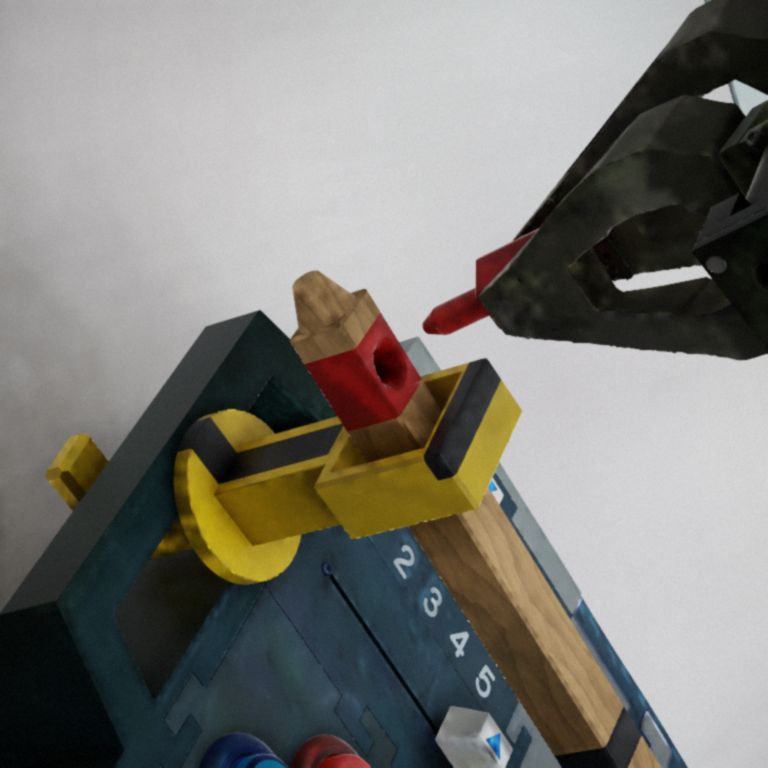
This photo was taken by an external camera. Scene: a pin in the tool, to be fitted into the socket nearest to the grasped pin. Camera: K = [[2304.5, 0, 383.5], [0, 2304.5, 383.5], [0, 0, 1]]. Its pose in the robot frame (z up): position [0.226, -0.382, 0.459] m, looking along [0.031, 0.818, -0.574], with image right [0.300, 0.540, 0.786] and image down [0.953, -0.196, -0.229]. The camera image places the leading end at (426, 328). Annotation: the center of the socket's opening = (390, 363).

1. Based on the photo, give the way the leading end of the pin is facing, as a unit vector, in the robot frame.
[0.12, 0.06, -0.99]
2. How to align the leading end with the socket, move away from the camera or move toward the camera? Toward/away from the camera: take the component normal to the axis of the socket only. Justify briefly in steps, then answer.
Leading end at (426, 328), socket at (390, 363)
Gap along the axis ≈ 14.5 mm
Pushed straight in, it lands at (376, 343)
Its miss has a component of 7.3 px toward the camera
Scale that way ≈ 2.47 px/mm
Offset = 7.3 / 2.47 = 3.0 mm
Answer: away
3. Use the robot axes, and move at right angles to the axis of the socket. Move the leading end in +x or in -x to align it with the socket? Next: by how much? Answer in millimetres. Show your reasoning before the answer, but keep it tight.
Move down in the image ≈ 5.5 mm, along [1.00, -0.02, 0.00]
Move away from the camera ≈ 3.0 mm, along [0.02, 1.00, 0.00]
x: 5.5 × 1.0 + 3.0 × 0.02 = 5.6 mm
Answer: 5.6 mm +x
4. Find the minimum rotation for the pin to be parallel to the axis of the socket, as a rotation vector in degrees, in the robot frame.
[-3, 7, 0]
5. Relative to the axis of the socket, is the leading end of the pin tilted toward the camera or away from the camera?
away
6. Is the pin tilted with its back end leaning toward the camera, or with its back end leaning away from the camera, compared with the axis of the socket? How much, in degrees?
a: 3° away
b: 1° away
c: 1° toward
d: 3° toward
d
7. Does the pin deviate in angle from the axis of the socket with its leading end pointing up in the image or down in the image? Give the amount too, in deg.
7° down
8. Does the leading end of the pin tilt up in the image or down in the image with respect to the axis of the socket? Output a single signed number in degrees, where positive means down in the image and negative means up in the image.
7
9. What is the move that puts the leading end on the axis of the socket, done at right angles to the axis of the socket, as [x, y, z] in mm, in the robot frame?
[5.5, 2.8, 0.0]
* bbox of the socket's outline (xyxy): [374, 339, 405, 387]
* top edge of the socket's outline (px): (383, 339)
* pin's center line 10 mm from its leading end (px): (458, 312)
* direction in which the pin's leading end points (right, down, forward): [-0.71, 0.33, 0.62]
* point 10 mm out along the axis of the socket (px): (424, 353)
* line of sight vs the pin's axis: 53°
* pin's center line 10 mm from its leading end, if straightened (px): (461, 317)
